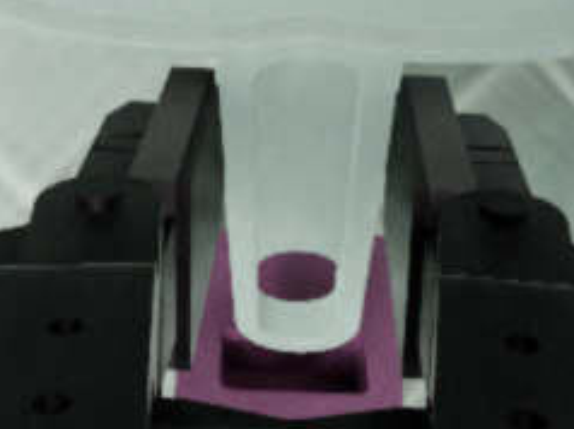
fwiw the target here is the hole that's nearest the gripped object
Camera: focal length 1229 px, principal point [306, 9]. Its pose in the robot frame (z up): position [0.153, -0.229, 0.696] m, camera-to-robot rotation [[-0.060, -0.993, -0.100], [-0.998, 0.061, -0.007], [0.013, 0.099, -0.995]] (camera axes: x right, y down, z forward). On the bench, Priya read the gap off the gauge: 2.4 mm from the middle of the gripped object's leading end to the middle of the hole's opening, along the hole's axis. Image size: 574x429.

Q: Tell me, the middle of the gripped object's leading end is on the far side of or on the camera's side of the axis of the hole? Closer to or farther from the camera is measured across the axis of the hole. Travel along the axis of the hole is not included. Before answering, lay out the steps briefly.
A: Leading end at [293, 332], hole at [293, 359]
Gap along the axis ≈ 2.4 mm
Pushed straight in, it lands at [293, 341]
Its miss has a component of 18.2 px away from the camera
Scale that way ≈ 4.84 px/mm
Offset = 18.2 / 4.84 = 3.8 mm
Answer: Far side
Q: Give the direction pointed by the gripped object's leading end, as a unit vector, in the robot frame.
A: [-0.72, 0.07, -0.69]
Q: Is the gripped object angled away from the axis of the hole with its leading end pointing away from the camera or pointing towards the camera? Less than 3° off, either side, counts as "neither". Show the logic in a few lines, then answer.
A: If it were straight, the gripped object would be seen about 38° from end-on
It's seen about 26° from end-on
Its back end leans 38 - 26 = 12° towards the camera, so its leading end points away from the camera
Answer: Away
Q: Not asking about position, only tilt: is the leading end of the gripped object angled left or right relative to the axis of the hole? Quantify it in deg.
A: 0°
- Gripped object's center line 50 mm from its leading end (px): [302, 169]
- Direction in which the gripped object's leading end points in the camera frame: [-0.03, 0.65, 0.76]
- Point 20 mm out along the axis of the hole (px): [298, 281]
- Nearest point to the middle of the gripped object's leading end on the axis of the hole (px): [294, 350]
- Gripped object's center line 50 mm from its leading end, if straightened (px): [308, 113]
